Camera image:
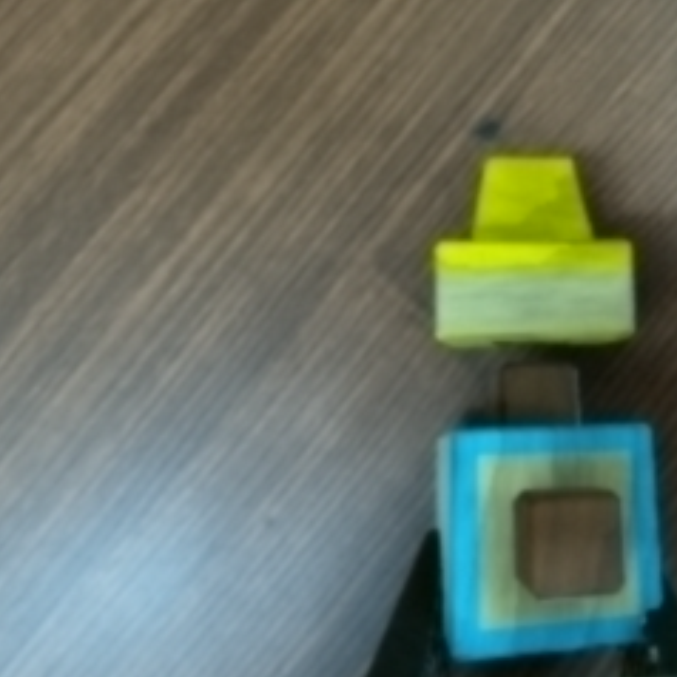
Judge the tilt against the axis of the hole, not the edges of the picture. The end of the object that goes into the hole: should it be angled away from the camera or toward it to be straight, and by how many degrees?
Toward the camera, 6.8°
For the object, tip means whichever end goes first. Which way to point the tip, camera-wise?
Toward the camera.
